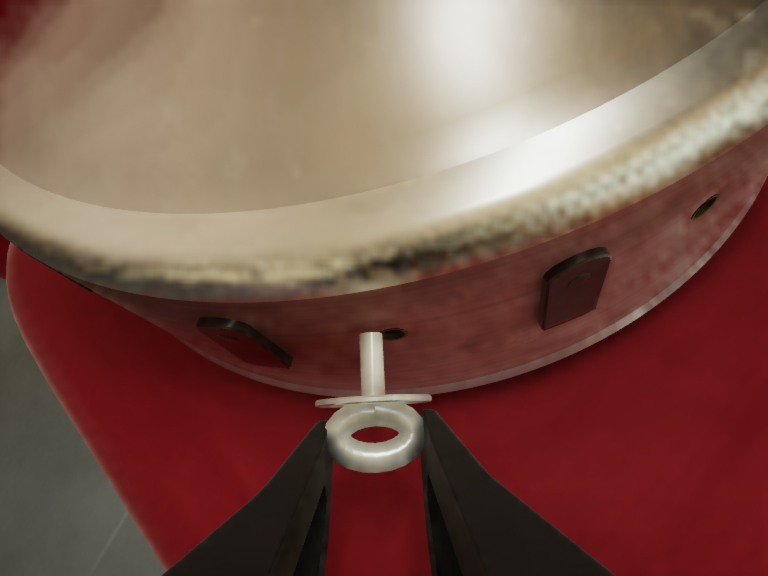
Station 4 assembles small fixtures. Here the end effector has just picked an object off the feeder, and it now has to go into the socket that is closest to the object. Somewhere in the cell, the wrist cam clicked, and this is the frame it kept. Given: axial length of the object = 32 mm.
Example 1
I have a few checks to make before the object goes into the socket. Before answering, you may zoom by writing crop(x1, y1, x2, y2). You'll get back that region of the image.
crop(260, 290, 450, 480)
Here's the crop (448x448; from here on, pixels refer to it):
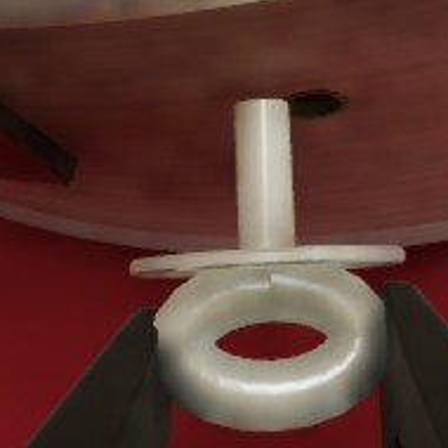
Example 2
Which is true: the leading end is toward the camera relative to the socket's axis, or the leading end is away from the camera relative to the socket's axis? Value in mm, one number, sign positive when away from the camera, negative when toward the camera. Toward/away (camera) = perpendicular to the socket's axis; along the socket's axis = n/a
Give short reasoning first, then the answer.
Leading end at (261, 104), socket at (313, 107)
Gap along the axis ≈ 2.7 mm
Pushed straight in, it lands at (260, 79)
Its miss has a component of 30.6 px toward the camera
Scale that way ≈ 3.55 px/mm
Offset = 30.6 / 3.55 = 8.6 mm
Final answer: -8.6
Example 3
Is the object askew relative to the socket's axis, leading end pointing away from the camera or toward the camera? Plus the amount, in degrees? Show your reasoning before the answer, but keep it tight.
If it were straight, the object would be seen about 68° from end-on
It's seen about 80° from end-on
Its back end leans 80 - 68 = 12° away from the camera, so its leading end points toward the camera
Final answer: 12° toward
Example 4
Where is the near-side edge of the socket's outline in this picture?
(313, 96)
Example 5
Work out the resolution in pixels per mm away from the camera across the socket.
3.3
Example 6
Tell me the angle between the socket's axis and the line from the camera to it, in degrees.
68
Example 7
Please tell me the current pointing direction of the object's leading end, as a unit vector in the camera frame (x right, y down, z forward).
[-0.05, -0.96, 0.27]
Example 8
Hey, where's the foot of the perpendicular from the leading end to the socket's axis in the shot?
(315, 130)
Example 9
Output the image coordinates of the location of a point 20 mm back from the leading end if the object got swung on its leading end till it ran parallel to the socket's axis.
(270, 300)
